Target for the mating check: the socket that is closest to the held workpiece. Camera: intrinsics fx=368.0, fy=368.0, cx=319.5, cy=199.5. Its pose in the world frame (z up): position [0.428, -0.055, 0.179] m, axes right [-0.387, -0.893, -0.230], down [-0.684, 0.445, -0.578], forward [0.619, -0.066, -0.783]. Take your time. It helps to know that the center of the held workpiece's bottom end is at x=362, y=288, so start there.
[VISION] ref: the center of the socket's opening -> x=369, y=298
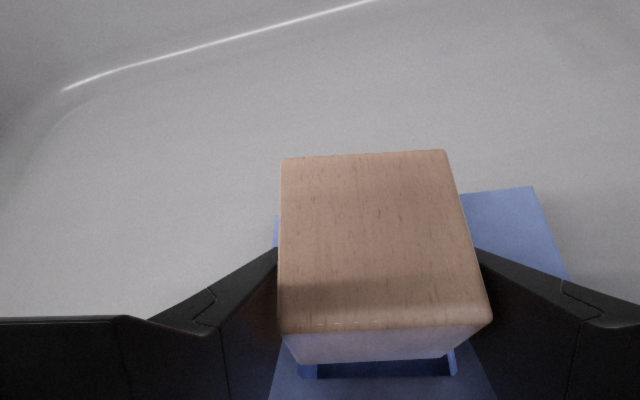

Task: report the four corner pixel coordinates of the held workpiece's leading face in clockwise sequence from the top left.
x=295, y=231, x=416, y=225, x=443, y=358, x=296, y=365
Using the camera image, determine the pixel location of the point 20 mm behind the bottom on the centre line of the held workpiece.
x=366, y=266
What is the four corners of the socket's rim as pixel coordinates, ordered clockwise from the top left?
x=304, y=241, x=431, y=228, x=458, y=375, x=296, y=379
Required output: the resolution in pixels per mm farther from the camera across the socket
2.7
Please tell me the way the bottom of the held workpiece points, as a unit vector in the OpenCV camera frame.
[0.04, 0.53, 0.85]
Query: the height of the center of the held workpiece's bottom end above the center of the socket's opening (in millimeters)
6.9
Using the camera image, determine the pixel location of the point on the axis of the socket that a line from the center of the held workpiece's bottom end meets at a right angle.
x=366, y=290
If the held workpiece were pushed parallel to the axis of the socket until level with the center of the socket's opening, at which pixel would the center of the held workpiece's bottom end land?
x=365, y=296
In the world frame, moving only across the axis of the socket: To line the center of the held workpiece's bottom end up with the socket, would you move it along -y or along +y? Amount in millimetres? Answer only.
1.1 mm -y
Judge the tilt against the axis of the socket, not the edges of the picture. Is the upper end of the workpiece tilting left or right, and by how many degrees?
Right, 9 degrees
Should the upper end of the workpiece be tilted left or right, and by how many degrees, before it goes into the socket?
Left, 9 degrees
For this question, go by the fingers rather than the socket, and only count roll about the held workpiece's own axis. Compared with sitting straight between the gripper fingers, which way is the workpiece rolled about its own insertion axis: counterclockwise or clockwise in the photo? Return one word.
counterclockwise
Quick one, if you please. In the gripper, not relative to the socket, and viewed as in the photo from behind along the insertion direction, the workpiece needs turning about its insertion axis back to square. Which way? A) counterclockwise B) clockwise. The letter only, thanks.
B
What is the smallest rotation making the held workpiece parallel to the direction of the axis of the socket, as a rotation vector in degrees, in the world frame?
[-8, 8, 0]
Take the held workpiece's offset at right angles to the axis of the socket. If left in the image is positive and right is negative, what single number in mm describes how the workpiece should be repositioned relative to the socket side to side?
-1.3 mm
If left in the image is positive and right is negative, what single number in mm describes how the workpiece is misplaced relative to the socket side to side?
+1.3 mm
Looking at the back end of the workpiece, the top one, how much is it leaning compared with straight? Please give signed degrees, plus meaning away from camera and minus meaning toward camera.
-7°
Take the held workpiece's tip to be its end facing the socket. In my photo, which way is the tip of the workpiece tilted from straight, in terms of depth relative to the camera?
Away from the camera
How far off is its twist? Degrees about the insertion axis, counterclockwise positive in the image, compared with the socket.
+3
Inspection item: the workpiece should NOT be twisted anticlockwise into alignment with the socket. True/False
True
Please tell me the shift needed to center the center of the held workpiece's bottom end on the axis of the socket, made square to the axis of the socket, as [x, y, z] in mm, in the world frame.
[-1.3, -1.1, 0.0]
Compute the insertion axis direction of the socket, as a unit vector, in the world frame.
[0.00, 0.00, -1.00]
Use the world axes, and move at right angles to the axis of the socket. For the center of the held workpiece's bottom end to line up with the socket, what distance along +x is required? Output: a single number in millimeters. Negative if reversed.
-1.3
